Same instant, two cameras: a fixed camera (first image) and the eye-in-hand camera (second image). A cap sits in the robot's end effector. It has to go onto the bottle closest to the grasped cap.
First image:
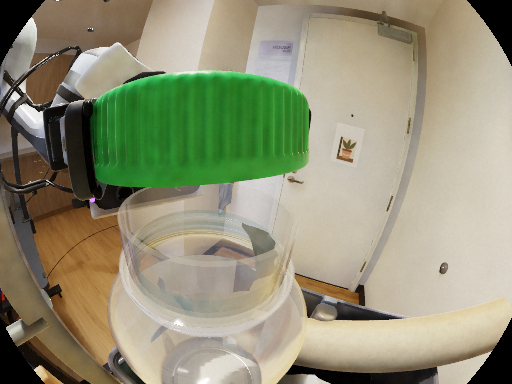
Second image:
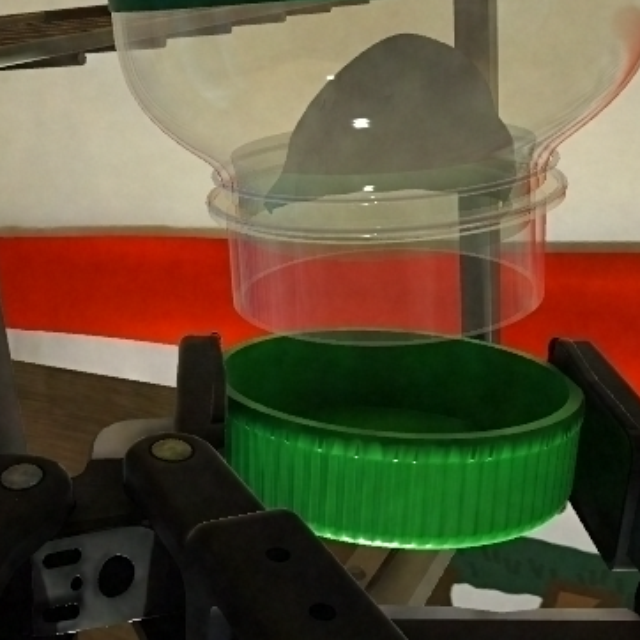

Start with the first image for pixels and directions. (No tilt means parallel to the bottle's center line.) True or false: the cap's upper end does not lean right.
true

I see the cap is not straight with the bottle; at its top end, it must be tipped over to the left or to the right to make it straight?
It must be tipped to the right.

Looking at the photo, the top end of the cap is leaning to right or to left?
left

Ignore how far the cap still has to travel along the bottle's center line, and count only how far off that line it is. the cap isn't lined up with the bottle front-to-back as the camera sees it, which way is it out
back, away from the camera

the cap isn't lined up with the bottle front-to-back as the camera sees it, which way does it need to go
forward, toward the camera

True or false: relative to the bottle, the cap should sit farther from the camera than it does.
False

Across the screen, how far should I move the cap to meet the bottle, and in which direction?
3 mm to the right

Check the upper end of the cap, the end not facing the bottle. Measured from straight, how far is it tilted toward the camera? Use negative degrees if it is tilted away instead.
-3°
